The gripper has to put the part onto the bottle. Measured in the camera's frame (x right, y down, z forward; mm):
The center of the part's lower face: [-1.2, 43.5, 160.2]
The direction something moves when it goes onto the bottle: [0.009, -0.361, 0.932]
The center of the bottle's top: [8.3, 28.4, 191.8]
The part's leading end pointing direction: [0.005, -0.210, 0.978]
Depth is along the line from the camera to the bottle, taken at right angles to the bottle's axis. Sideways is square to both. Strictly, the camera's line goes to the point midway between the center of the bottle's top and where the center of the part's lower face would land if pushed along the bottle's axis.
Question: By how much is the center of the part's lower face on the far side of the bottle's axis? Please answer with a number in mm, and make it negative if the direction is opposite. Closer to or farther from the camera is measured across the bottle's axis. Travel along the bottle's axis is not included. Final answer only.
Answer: 2.5
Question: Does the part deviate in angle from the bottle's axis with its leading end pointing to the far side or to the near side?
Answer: far side
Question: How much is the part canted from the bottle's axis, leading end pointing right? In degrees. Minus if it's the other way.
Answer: 0
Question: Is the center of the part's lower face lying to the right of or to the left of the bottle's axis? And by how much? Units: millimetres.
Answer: 9.3 mm left
